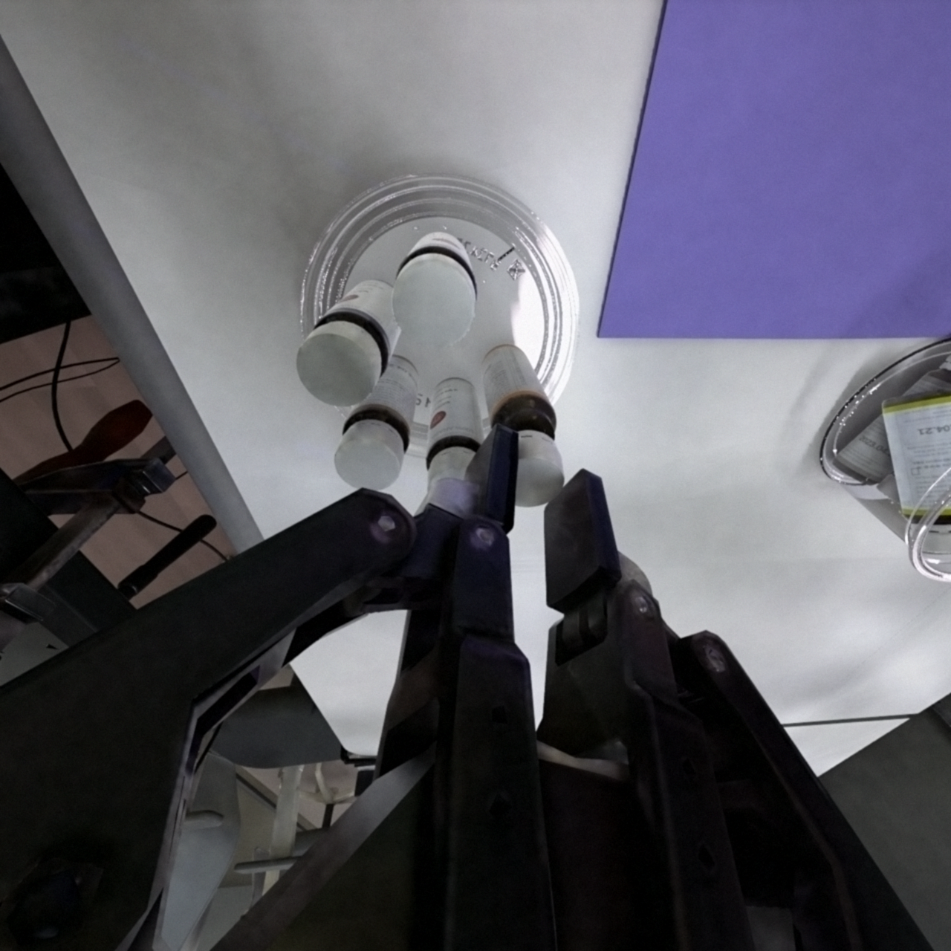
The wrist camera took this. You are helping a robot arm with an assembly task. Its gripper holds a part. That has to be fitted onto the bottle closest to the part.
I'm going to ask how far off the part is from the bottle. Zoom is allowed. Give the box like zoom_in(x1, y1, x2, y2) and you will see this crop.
zoom_in(450, 380, 560, 490)
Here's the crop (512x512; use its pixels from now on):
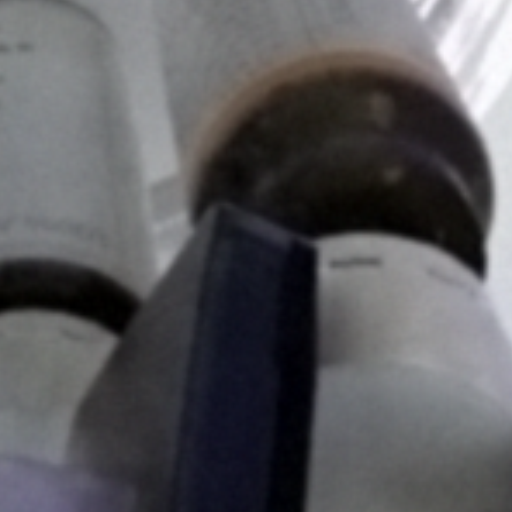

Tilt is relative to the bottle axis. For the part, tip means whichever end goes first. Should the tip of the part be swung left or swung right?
It should be swung left.

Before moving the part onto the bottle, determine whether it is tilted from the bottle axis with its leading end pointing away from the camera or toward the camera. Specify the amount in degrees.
Toward, 5°

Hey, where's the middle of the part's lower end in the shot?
[354, 351]

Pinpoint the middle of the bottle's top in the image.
[364, 278]

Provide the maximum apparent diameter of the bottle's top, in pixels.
250 px

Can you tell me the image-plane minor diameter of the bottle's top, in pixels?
205 px

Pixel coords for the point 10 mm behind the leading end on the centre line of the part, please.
[362, 448]

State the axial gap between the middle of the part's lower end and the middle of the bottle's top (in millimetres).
8.5 mm

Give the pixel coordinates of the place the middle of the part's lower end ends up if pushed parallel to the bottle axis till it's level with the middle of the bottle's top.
[335, 288]
